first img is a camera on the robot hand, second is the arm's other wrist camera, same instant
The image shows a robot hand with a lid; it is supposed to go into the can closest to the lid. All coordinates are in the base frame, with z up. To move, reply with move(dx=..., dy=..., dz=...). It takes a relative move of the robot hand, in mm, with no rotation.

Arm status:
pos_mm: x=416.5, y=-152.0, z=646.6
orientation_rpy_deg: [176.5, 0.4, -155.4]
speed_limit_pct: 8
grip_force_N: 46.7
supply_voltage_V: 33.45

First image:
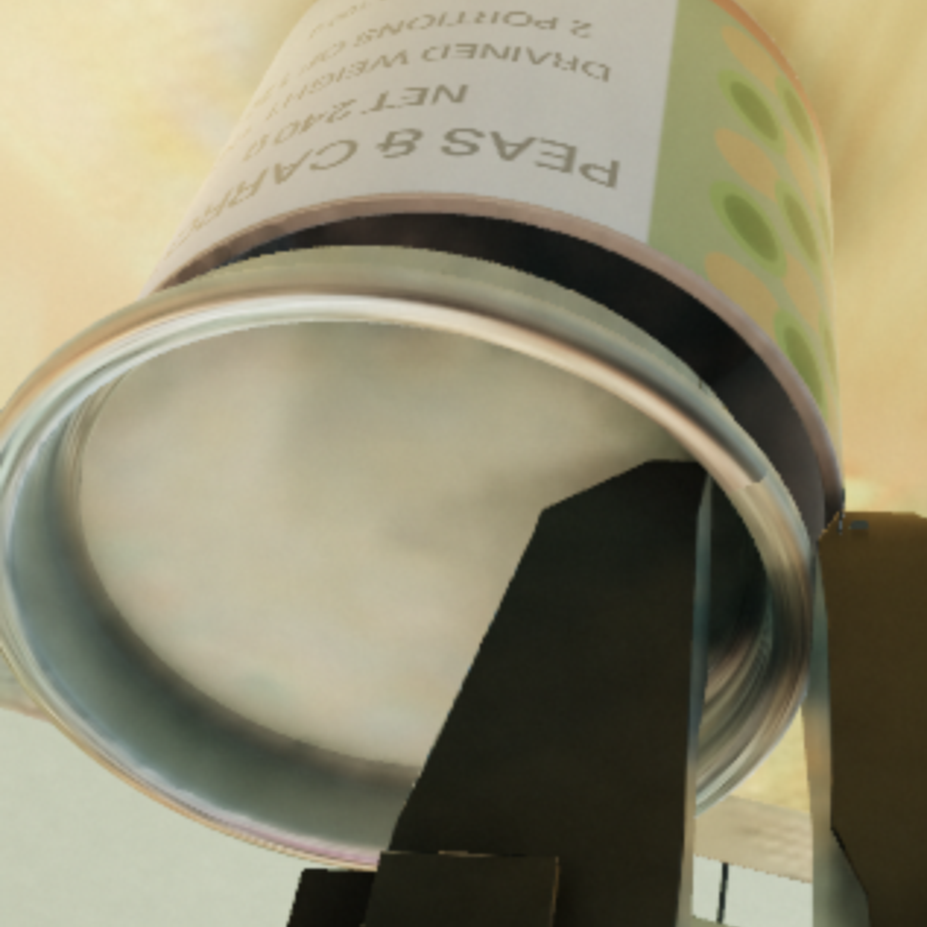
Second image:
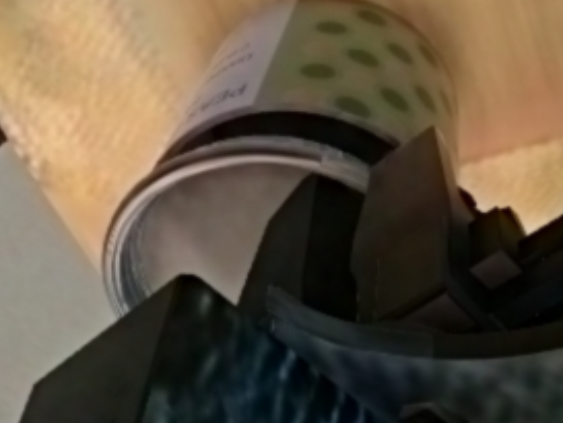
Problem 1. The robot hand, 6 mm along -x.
move(dx=-6.0, dy=0.0, dz=0.0)
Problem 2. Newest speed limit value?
8%
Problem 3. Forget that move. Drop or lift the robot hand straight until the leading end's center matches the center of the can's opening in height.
move(dx=0.0, dy=0.0, dz=-3.1)
